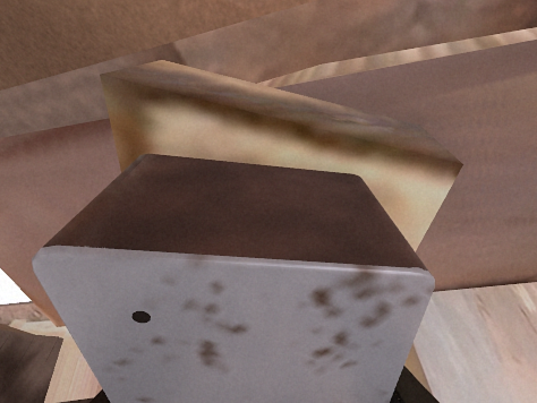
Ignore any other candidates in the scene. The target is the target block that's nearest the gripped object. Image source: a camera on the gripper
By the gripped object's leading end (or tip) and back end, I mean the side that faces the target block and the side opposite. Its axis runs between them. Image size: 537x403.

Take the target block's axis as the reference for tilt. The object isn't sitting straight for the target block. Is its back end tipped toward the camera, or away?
Toward
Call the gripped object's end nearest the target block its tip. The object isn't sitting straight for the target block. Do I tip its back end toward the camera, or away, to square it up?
Away
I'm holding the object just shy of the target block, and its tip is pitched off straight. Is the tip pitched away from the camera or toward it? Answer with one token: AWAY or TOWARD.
AWAY
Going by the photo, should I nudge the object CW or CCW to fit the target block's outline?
Nudge it 7° CW.
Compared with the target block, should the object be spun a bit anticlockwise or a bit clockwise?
clockwise
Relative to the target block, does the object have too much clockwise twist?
No.
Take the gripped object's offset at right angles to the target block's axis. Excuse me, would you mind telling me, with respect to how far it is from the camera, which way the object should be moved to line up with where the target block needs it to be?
Nearer the camera
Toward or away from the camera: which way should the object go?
Toward the camera
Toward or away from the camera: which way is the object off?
Away from the camera
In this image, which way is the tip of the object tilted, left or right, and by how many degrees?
Left, 7 degrees
